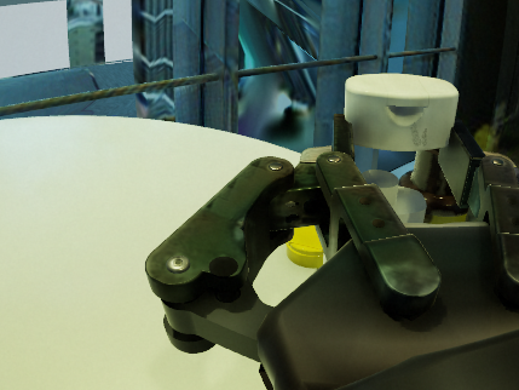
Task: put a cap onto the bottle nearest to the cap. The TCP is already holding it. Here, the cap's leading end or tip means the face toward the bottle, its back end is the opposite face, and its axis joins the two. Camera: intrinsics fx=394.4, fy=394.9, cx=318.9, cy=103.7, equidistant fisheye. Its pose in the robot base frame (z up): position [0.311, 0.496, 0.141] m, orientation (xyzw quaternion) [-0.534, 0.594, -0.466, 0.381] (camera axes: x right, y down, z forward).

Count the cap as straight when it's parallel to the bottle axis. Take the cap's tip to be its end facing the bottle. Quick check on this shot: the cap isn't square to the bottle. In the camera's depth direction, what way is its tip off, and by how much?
Away from the camera, 5.2°

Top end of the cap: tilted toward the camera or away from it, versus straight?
Toward

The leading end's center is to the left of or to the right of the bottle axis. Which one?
right

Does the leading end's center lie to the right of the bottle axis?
yes

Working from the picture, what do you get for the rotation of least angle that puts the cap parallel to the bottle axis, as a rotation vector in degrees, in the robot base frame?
[2, 5, 0]

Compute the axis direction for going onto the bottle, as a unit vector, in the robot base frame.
[0.00, 0.00, -1.00]

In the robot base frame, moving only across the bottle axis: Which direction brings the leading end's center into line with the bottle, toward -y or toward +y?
+y

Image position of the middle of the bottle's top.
(379, 178)

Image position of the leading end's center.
(397, 135)

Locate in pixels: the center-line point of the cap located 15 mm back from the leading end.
(400, 102)

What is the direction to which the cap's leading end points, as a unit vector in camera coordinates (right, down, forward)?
[-0.02, 0.93, 0.36]

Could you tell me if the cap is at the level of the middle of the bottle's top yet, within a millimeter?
no

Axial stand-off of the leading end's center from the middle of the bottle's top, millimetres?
21.1 mm

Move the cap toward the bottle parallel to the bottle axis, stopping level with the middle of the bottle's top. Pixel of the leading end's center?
(391, 179)

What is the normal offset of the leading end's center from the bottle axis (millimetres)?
5.7 mm
